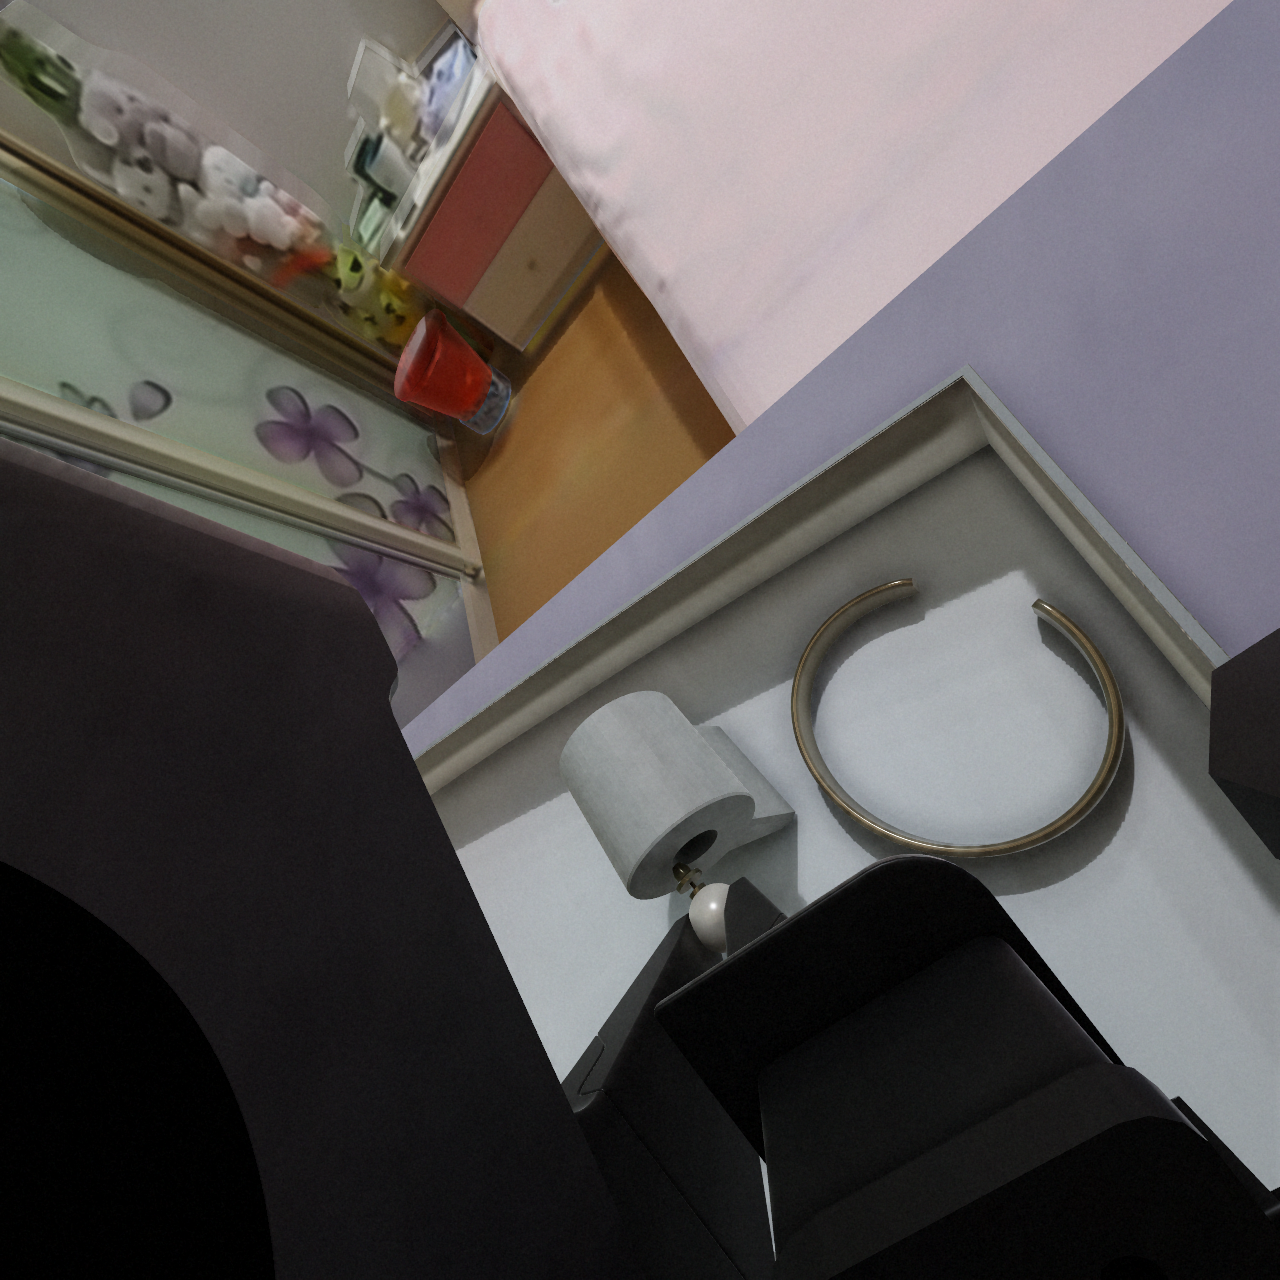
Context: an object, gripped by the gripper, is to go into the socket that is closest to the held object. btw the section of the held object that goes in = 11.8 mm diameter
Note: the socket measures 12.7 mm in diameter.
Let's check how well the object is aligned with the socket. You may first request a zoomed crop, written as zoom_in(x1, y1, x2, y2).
zoom_in(620, 790, 780, 950)
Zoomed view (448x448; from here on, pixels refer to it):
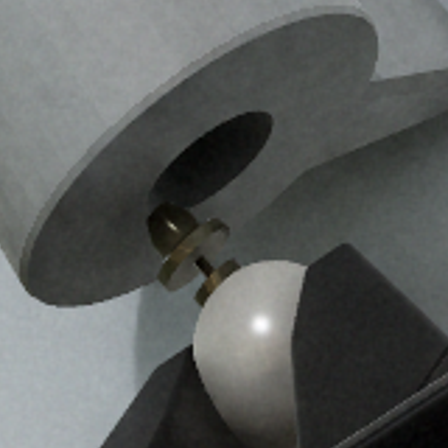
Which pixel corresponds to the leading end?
[155, 210]
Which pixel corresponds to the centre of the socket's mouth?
[210, 164]
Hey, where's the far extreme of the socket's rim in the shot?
[224, 186]
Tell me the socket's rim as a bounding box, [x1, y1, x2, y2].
[146, 110, 273, 216]
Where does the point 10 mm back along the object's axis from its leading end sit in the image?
[243, 312]
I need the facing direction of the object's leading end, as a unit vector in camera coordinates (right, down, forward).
[-0.63, -0.55, 0.56]
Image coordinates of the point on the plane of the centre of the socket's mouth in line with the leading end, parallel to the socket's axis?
[146, 196]
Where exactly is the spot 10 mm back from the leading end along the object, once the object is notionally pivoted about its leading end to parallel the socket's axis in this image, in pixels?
[230, 321]
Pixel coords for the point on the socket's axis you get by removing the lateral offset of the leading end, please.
[219, 177]
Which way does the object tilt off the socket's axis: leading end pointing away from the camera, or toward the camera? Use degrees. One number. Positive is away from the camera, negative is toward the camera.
-4
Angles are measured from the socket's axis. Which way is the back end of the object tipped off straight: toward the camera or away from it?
The back end is tipped away from the camera.
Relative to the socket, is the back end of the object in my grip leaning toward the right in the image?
Yes
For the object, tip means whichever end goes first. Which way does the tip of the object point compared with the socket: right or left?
Left
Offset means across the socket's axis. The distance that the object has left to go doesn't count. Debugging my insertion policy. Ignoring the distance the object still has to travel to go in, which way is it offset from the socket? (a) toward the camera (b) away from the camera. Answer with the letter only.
a
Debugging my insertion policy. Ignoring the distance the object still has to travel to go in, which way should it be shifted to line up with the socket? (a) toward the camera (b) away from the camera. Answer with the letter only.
b
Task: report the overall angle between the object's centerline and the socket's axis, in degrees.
8
